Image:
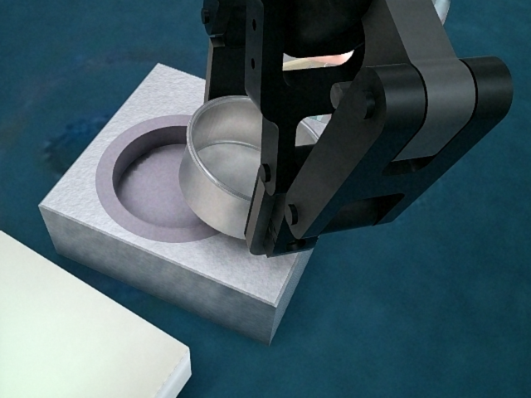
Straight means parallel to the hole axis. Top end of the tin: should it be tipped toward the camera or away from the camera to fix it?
toward
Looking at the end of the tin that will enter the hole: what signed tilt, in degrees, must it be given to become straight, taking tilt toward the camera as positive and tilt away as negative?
-3.9°
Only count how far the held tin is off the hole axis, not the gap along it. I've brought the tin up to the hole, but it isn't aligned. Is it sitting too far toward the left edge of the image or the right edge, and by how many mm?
The right edge, 23.1 mm
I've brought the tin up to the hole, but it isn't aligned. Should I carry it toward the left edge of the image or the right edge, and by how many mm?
The left edge, 23.1 mm
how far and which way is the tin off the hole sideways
23.1 mm right
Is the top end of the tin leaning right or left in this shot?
Right.
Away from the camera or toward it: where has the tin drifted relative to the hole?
Toward it
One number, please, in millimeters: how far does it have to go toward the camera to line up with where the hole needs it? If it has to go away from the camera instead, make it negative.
-13.9 mm
